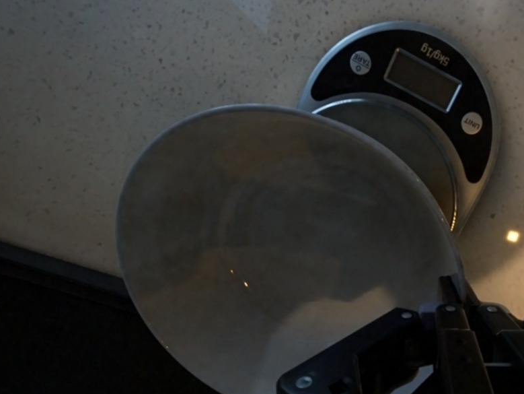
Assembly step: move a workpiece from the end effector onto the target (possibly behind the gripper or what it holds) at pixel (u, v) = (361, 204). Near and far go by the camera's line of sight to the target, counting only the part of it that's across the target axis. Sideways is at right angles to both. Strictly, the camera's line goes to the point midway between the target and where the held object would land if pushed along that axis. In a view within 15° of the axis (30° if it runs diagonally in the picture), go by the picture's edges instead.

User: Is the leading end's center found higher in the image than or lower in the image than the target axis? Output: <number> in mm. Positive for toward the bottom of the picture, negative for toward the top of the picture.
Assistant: 16.3
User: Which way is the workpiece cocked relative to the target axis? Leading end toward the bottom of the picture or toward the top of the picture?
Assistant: up
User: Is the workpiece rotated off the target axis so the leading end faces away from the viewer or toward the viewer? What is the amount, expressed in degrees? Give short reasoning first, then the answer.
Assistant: If it were straight, the workpiece would be seen about 21° from end-on
It's seen about 29° from end-on
Its tail end leans 29 - 21 = 8° away from the viewer, so its leading end points toward the viewer
Answer: 8 degrees toward
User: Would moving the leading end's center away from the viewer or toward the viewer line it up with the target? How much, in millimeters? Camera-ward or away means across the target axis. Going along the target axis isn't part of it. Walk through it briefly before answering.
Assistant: Leading end at (330, 249), target at (361, 204)
Gap along the axis ≈ 17.7 mm
Pushed straight on, it lands at (336, 244)
Its miss has a component of 41.4 px away from the viewer
Scale that way ≈ 1.29 px/mm
Offset = 41.4 / 1.29 = 32.1 mm
Answer: 32.1 mm toward
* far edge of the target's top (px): (283, 250)
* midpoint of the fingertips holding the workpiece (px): (450, 293)
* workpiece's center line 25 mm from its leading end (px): (317, 264)
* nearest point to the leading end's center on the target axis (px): (355, 206)
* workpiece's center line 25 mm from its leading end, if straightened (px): (318, 258)
